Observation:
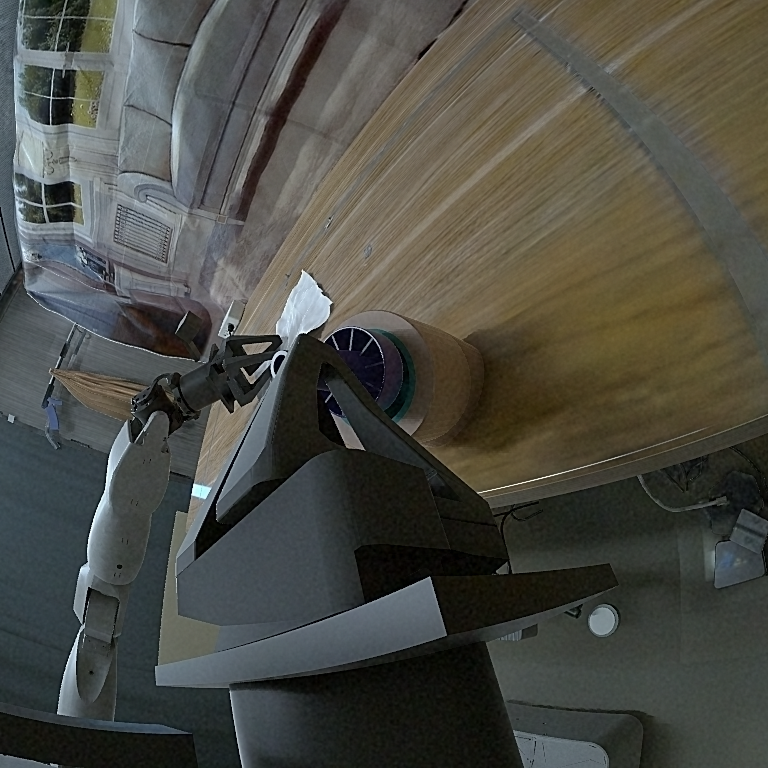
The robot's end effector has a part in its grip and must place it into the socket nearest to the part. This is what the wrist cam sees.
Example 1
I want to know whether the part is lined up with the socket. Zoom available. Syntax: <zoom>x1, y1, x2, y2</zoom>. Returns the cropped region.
<zoom>290, 290, 470, 470</zoom>
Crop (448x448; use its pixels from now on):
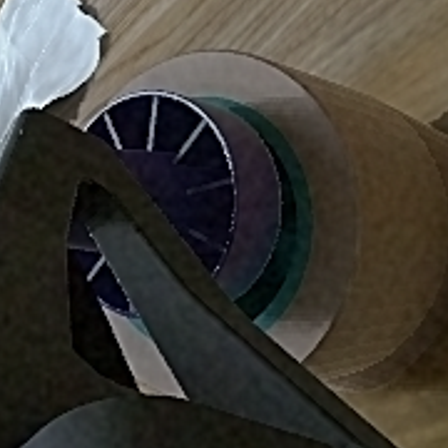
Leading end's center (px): (197, 209)
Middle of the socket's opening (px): (196, 225)
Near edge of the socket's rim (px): (297, 232)
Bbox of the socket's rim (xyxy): [108, 112, 297, 339]
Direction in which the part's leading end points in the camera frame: [0.54, 0.03, 0.84]
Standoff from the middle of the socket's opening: 0.7 mm
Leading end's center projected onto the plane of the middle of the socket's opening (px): (199, 209)

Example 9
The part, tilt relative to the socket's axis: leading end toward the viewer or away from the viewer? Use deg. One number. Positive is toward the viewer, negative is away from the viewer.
1
